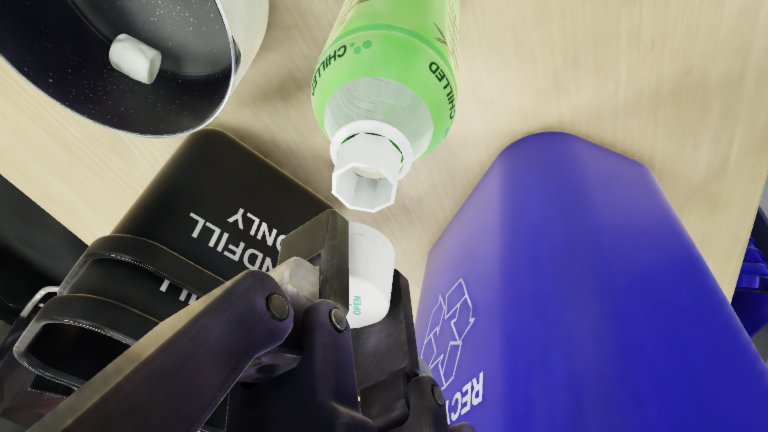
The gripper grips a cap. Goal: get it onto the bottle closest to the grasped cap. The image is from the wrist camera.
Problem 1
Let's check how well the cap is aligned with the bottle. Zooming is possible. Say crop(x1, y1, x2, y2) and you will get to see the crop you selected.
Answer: crop(280, 150, 450, 320)
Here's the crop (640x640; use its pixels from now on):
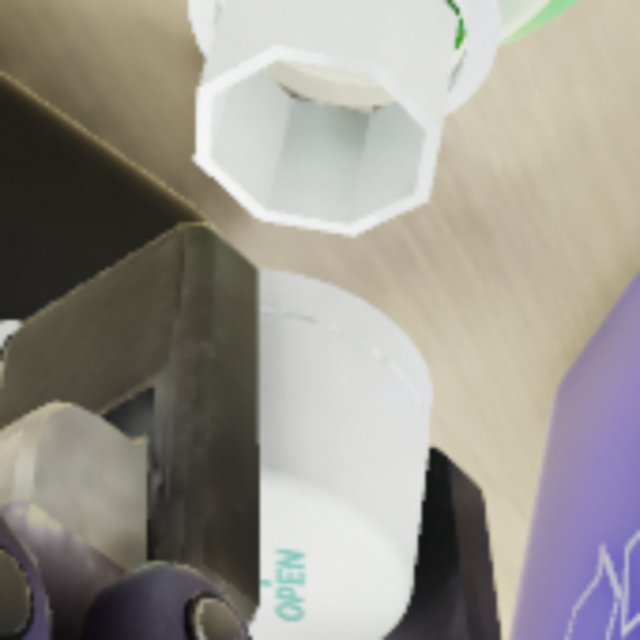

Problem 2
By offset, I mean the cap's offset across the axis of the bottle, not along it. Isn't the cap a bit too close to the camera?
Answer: No
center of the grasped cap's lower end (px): [263, 379]
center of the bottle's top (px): [315, 145]
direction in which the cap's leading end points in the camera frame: [0.10, -0.72, 0.69]
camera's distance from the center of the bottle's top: 16.3 cm
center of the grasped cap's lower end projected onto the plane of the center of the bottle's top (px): [307, 182]
